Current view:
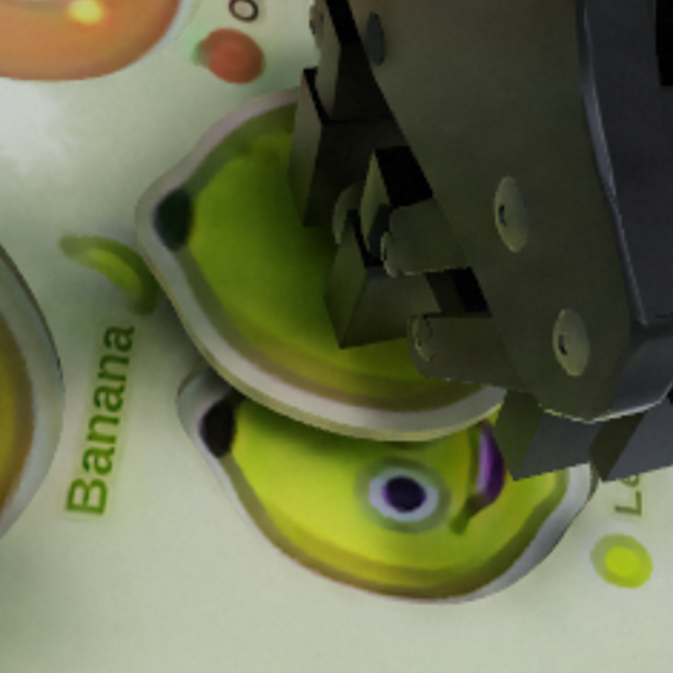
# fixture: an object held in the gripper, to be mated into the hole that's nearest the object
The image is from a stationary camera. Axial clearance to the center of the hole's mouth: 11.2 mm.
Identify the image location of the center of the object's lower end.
(371,265)

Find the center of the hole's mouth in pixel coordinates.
(404,428)

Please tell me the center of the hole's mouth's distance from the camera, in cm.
14.3 cm

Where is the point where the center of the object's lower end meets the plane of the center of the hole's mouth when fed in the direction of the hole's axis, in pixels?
(353,312)

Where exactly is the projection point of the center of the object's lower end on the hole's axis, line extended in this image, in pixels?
(427,389)

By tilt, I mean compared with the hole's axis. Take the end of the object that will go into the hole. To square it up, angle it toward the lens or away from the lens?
Toward the lens

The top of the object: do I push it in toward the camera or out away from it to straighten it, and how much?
Out away from the camera, 9 degrees

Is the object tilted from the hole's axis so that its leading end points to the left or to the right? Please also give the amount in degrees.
right, 1°

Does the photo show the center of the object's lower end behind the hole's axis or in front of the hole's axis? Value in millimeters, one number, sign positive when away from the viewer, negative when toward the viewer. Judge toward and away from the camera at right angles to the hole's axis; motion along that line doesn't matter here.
14

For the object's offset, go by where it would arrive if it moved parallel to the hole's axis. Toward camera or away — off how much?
14 mm away from the camera.

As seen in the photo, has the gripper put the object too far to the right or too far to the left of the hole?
It has put it too far to the left.
